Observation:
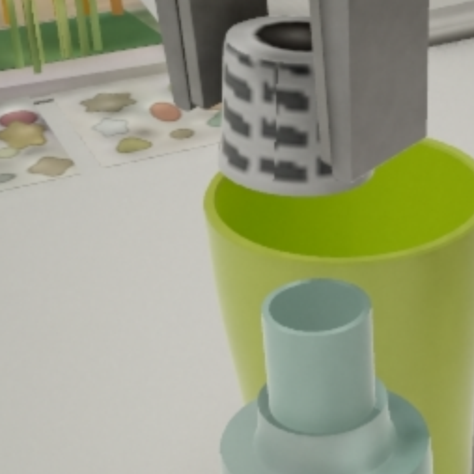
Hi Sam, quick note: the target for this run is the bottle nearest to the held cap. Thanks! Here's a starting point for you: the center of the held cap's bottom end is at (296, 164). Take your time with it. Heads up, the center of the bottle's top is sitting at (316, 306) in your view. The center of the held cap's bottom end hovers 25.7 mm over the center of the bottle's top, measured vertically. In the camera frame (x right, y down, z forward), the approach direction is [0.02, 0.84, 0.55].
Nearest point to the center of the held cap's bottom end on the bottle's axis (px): (308, 179)
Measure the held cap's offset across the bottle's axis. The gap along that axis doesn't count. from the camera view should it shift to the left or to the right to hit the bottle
to the right
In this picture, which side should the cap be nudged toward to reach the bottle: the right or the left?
It should be nudged toward the right.
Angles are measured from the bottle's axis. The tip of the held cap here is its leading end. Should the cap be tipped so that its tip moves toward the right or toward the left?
Its tip should move toward the right.
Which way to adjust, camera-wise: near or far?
Near.
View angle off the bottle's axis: 59 deg
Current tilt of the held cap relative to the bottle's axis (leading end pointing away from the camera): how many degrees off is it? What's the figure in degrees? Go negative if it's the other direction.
-3
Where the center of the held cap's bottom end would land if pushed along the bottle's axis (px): (304, 290)
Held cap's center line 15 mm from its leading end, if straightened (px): (290, 84)
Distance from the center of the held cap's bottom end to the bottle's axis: 6.3 mm
